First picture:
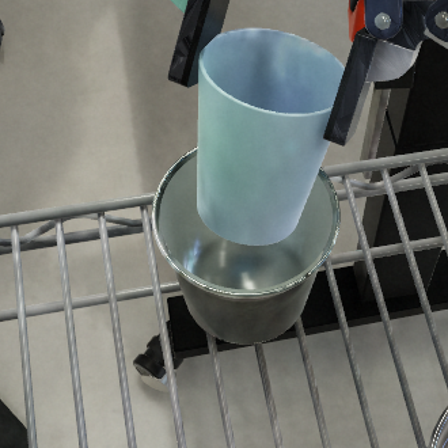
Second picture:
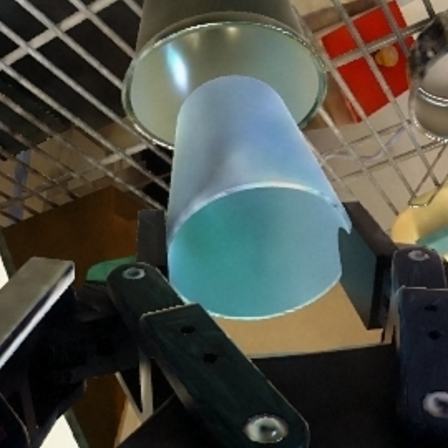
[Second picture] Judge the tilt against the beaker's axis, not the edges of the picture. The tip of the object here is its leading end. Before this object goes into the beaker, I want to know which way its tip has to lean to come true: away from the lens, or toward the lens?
Toward the lens

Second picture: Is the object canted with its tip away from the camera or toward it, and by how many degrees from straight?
Tip away from the camera, 19.6°

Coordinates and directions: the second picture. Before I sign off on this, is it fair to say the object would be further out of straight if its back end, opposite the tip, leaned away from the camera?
No

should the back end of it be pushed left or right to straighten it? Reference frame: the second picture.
left

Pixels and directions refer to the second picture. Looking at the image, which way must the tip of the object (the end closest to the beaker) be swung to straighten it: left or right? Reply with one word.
right

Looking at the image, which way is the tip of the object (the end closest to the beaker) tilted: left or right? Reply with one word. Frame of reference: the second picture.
left

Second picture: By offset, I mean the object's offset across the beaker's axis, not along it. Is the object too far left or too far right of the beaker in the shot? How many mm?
Right, 1.5 mm

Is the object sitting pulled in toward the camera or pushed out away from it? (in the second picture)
Pushed out away from the camera, 4.6 mm.

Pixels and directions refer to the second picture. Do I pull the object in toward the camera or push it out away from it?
Pull it in toward the camera, 4.6 mm.

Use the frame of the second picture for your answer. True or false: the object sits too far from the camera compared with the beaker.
True
